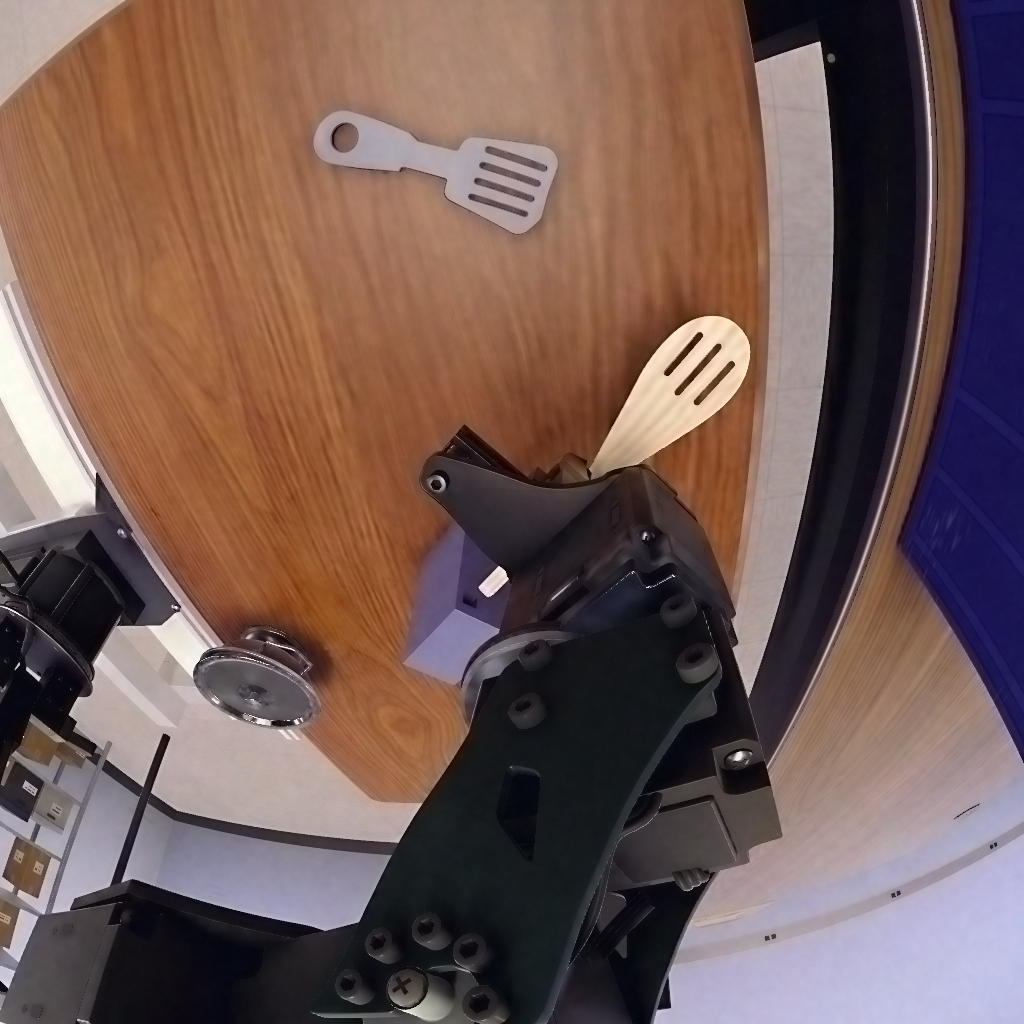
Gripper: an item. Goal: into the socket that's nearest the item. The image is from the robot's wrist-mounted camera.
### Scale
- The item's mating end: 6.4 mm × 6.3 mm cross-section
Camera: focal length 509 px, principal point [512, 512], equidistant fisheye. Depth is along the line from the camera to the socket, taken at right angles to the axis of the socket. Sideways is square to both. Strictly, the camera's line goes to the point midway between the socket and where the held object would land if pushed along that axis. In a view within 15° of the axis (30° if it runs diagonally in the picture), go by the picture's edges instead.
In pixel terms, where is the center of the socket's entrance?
[470, 599]
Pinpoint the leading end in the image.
[485, 591]
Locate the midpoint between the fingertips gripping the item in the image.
[577, 491]
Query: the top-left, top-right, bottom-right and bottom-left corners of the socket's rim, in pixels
[463, 590], [477, 597], [476, 609], [462, 602]
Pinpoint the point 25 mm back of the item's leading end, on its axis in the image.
[522, 553]
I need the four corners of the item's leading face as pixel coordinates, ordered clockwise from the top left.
[477, 587], [483, 583], [493, 594], [487, 598]
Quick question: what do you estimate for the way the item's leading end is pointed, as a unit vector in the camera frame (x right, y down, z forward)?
[-0.61, 0.68, 0.41]
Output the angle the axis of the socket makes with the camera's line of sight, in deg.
50
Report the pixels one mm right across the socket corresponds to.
2.3
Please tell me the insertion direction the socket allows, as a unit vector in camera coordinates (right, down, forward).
[-0.58, 0.65, 0.50]
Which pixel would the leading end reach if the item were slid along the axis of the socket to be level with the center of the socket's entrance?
[473, 603]
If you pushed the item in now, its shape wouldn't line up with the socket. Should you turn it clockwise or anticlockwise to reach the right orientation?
Turn it anticlockwise.
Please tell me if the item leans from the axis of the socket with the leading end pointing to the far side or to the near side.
near side
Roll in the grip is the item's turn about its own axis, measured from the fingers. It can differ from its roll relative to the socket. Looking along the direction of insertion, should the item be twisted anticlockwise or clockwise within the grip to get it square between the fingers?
anticlockwise
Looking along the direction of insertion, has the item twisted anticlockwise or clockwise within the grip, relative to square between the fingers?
clockwise
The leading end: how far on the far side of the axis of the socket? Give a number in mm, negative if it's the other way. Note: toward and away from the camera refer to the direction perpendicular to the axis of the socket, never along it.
-0.2
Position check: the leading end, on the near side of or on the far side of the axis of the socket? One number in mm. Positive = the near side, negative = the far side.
0.2
